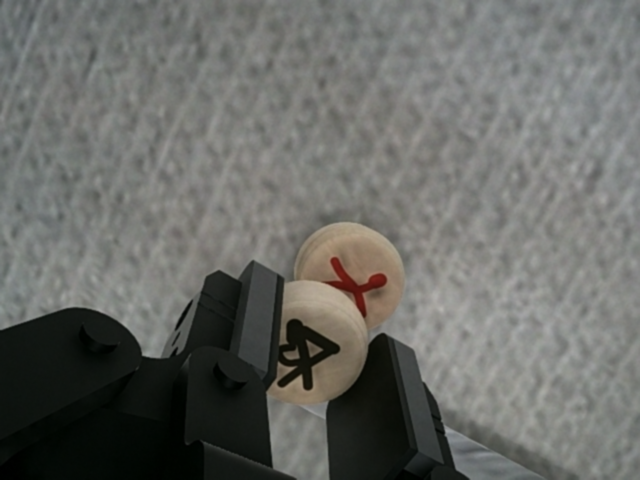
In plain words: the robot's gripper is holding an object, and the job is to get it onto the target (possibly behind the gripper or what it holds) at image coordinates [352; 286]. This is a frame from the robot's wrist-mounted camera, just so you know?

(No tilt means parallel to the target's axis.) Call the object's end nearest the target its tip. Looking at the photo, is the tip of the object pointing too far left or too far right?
It's pointing too far right.
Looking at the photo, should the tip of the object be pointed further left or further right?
It should be pointed further left.
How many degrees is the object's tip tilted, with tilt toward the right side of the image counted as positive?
2°
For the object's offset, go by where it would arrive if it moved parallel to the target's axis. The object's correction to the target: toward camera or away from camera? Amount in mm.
Toward camera, 2.9 mm.
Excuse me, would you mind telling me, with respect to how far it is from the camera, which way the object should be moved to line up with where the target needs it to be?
Nearer the camera
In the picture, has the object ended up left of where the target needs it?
Yes
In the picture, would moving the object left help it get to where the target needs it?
No
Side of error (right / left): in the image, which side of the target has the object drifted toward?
Left
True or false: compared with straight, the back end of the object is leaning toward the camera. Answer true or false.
false
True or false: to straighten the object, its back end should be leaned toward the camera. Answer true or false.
true
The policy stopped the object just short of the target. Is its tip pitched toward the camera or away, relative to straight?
Its tip is pitched toward the camera.
